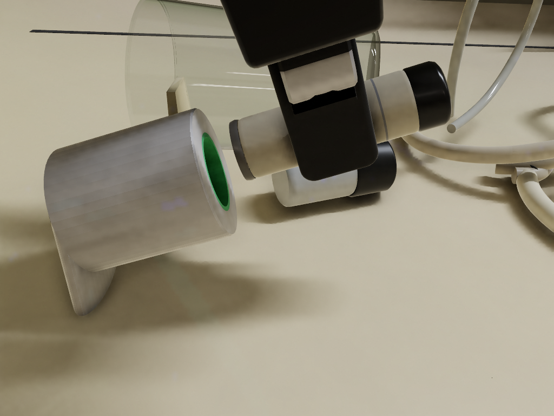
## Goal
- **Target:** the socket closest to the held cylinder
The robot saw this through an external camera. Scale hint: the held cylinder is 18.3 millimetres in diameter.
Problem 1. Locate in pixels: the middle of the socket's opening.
(216, 171)
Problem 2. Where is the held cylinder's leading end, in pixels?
(238, 151)
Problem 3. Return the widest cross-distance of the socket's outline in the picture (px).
72 px
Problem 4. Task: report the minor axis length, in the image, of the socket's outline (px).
15 px
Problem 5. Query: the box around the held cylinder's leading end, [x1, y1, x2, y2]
[228, 121, 248, 181]
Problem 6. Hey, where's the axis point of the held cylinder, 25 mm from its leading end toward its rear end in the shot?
(320, 127)
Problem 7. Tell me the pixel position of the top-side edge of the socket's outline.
(206, 136)
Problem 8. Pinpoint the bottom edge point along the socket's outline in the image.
(226, 206)
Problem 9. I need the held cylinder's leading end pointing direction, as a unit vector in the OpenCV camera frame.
[-0.96, 0.26, 0.13]
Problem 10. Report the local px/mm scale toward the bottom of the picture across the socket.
3.3
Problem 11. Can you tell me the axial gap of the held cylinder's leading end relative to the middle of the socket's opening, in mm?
9 mm
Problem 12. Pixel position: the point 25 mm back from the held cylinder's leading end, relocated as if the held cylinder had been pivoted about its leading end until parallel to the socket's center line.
(321, 128)
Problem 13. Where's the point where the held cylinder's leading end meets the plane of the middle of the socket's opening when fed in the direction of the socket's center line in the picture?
(211, 159)
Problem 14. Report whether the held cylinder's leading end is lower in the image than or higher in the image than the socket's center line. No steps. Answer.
higher
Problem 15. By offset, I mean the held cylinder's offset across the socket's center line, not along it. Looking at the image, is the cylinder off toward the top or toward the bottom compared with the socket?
It's off toward the top of the image.
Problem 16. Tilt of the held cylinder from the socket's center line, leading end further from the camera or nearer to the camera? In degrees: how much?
further, 1°
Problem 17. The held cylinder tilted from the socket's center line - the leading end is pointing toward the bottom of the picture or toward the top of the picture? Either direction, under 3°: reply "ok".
ok
